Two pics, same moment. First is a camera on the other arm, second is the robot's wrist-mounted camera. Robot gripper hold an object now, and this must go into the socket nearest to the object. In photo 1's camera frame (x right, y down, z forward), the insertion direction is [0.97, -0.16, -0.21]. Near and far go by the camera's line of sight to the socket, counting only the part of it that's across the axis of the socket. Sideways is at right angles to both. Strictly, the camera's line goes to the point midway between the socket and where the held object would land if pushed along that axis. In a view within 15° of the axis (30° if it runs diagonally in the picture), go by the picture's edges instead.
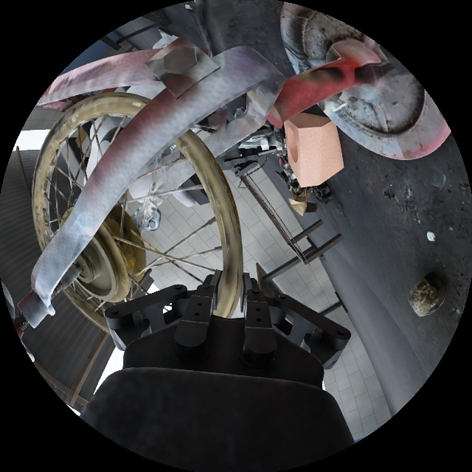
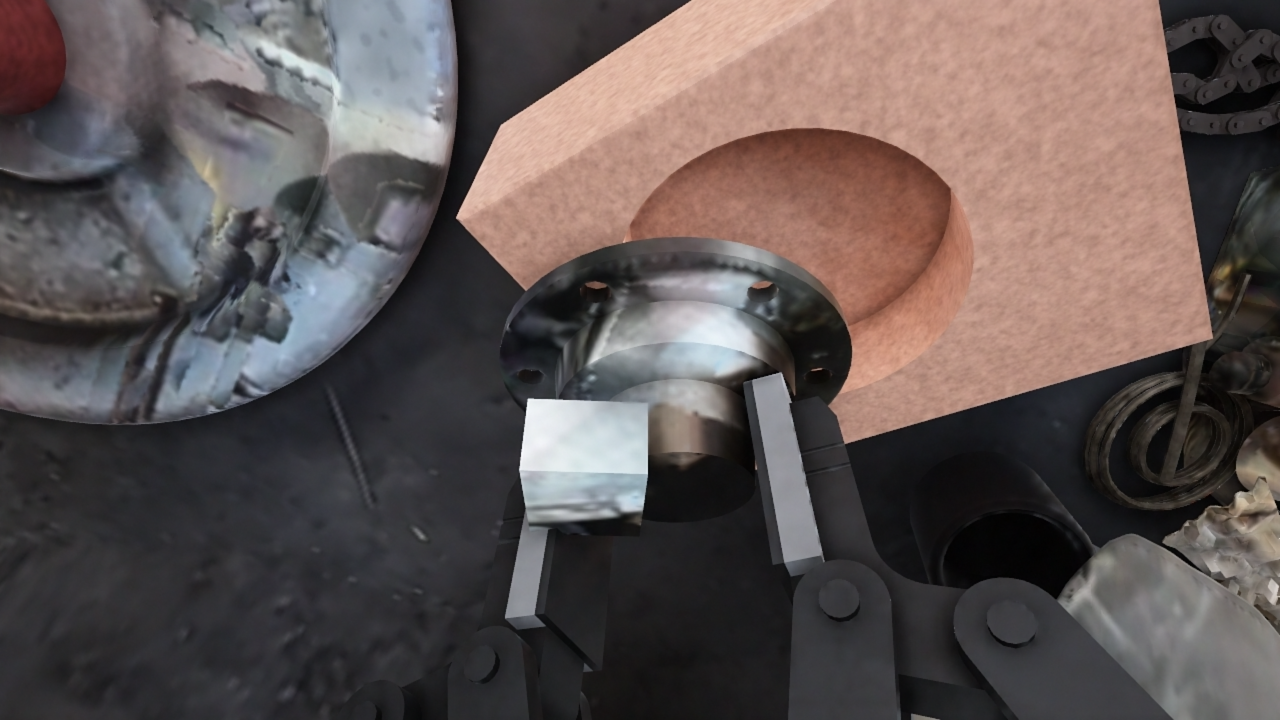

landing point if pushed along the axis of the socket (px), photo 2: (679,300)
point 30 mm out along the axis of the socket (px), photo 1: (277,147)
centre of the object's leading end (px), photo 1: (283,137)
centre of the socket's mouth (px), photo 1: (292,145)
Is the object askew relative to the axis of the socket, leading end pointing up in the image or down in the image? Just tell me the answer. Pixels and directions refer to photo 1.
down
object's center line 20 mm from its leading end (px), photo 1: (272,138)
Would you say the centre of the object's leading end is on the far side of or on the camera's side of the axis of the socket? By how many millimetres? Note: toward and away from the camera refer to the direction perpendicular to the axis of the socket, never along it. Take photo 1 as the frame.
16.6 mm to the camera's side
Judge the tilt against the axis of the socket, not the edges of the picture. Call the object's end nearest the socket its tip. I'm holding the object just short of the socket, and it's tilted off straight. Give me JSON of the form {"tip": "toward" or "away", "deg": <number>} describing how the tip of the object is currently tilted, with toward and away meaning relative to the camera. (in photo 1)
{"tip": "toward", "deg": 8.4}
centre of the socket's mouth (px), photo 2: (788,287)
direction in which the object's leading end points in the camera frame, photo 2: [0.00, -0.80, 0.60]
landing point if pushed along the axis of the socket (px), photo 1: (292,136)
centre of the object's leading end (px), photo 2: (673,359)
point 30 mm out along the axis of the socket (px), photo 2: (796,391)
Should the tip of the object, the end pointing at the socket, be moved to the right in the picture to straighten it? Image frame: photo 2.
Yes
